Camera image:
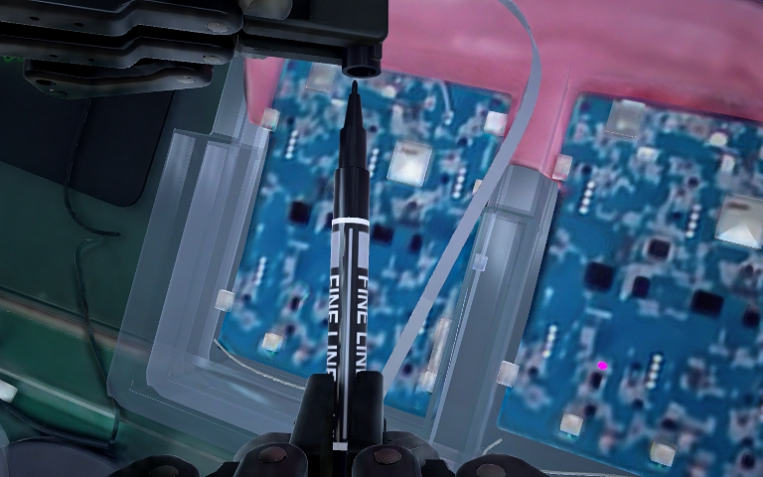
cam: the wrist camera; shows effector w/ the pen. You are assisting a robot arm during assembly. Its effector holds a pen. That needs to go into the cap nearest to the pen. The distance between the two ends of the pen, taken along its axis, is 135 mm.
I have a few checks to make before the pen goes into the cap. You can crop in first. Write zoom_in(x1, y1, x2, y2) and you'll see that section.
zoom_in(270, 20, 410, 160)
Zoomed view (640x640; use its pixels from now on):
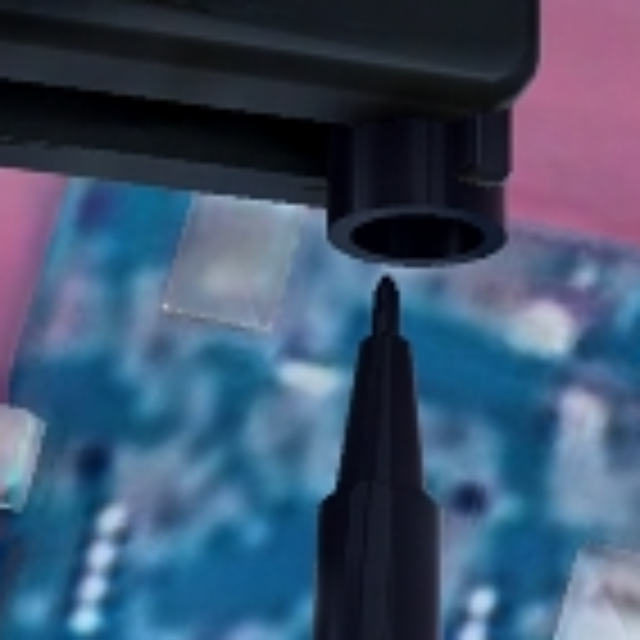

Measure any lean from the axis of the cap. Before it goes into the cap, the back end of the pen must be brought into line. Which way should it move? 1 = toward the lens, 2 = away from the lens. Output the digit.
2

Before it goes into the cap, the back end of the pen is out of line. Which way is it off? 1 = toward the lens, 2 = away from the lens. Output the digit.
1

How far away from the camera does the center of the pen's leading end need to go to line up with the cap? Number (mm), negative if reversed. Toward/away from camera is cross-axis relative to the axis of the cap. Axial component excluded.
0.1

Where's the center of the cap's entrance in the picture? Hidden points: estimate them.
[416, 236]

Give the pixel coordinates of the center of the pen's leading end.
[387, 276]

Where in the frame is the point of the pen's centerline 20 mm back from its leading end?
[377, 591]

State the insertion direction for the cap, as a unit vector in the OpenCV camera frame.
[0.02, -1.00, 0.08]

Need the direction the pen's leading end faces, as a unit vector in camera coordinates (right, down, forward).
[0.02, -0.98, 0.19]

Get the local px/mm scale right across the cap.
16.5

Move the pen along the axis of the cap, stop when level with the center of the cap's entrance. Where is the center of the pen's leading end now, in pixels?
[388, 234]

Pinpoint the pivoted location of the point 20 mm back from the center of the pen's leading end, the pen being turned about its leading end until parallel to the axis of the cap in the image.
[380, 602]

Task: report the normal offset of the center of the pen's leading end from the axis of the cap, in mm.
1.7 mm
